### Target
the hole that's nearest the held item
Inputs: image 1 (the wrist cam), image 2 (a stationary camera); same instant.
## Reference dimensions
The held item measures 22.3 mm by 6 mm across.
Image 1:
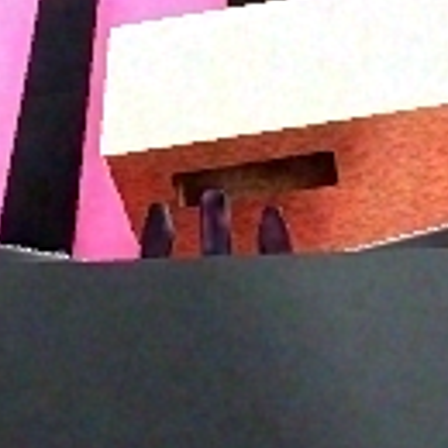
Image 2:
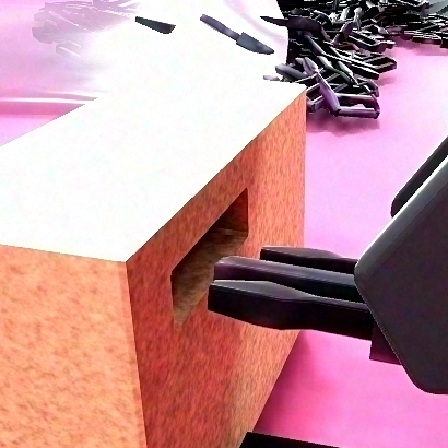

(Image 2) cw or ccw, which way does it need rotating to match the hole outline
ccw
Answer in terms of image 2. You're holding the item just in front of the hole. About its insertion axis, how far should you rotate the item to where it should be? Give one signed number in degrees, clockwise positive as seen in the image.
-15.1°
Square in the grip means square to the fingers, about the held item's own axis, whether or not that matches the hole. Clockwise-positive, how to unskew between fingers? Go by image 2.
-5.6°
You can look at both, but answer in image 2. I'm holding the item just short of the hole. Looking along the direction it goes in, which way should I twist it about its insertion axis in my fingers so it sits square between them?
Counterclockwise
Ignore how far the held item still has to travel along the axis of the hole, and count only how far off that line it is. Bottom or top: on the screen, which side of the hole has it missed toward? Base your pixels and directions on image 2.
bottom
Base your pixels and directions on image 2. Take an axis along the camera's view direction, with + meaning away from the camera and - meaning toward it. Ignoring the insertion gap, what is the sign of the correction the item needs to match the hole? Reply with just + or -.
+
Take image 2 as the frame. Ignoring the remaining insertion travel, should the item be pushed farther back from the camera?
Yes.
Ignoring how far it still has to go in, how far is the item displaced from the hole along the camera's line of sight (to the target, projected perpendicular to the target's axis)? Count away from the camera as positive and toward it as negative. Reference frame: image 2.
-6 mm
